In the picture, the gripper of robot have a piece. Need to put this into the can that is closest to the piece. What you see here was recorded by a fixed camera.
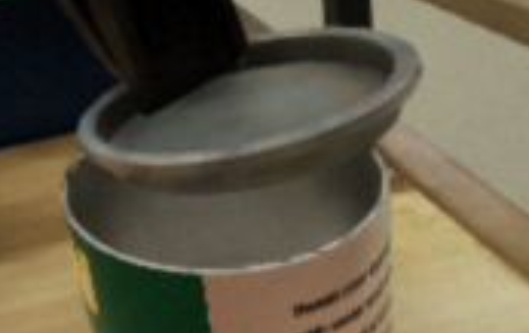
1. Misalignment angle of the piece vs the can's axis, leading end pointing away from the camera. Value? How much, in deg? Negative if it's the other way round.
-6

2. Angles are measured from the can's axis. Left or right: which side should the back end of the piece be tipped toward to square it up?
Right

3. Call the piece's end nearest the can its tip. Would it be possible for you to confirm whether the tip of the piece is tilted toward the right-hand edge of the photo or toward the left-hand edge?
It is tilted toward the right-hand edge.

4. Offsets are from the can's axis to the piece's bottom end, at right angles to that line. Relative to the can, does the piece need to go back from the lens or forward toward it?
Forward toward the lens, 4.1 mm.

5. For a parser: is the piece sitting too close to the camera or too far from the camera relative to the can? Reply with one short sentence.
It is too far from the camera.

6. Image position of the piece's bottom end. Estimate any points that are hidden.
(245, 125)

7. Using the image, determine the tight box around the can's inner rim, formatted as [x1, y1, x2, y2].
[68, 105, 381, 268]

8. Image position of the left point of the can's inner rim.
(67, 182)

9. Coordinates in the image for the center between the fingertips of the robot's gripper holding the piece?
(184, 88)

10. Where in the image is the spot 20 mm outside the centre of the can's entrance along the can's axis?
(203, 84)

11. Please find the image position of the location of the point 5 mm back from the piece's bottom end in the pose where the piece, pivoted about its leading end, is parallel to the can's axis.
(243, 103)

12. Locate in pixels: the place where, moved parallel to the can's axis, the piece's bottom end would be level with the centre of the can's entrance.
(249, 159)

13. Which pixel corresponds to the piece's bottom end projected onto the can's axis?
(210, 137)

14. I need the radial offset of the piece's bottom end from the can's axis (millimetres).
8.3
